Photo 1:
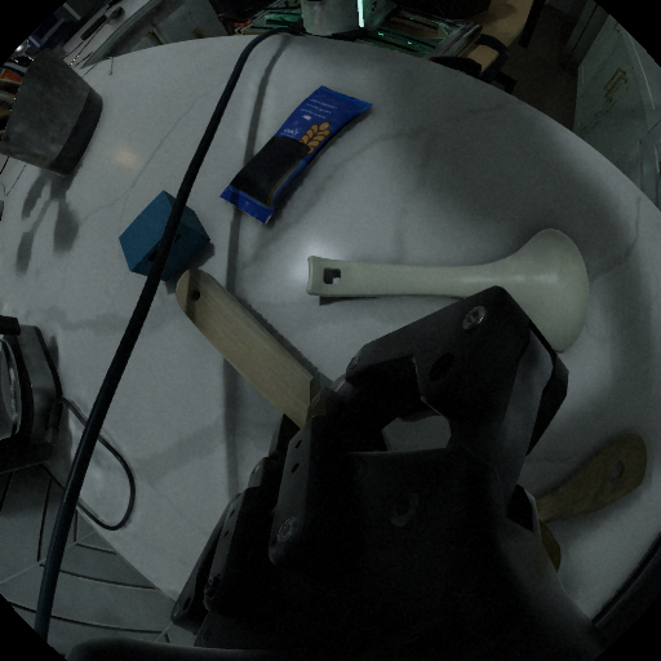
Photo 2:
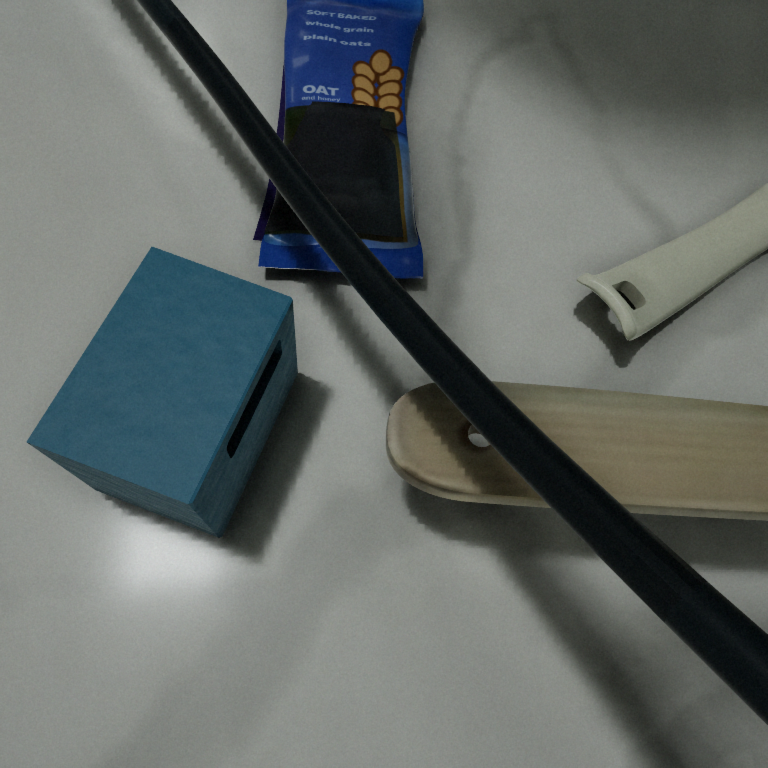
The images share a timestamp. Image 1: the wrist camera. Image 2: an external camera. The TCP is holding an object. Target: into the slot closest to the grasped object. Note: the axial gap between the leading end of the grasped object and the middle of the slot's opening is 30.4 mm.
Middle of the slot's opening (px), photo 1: [164, 247]
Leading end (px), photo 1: [184, 277]
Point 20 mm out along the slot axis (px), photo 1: [173, 269]
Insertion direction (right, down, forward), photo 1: [-0.57, -0.81, 0.13]
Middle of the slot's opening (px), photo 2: [256, 397]
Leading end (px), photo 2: [386, 432]
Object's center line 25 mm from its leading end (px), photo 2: [495, 442]
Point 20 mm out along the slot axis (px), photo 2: [338, 428]
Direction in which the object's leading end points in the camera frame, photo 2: [-1.00, -0.09, 0.03]
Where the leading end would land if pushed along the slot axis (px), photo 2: [262, 386]
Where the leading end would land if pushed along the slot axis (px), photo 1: [168, 244]
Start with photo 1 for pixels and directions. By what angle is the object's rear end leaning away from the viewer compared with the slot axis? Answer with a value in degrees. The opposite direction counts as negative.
-11.4
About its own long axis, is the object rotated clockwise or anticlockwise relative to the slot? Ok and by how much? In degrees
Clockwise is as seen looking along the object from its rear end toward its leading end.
0.4° anticlockwise
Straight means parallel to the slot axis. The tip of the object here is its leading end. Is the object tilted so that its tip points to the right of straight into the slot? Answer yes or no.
no
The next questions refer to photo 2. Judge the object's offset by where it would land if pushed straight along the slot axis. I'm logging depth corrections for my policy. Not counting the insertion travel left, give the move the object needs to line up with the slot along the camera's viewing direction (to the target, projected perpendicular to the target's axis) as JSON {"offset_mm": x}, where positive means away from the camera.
{"offset_mm": -2.0}
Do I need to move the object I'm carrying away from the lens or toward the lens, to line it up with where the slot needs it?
I need to move it toward the lens.
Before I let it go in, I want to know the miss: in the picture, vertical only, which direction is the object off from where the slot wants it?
Up
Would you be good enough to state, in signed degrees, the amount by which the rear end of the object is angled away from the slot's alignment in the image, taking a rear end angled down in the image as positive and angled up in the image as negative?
-15.0°
